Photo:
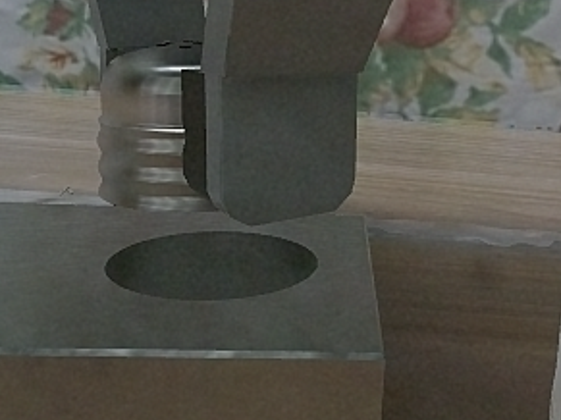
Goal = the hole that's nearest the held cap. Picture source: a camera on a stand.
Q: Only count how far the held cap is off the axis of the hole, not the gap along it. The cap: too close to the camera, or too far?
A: Too close
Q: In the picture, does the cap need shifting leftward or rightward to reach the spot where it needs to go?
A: It needs shifting rightward.
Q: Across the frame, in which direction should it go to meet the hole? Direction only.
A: right
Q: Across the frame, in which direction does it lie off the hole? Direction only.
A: left
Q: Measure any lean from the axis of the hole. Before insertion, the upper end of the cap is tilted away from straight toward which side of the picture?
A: Left
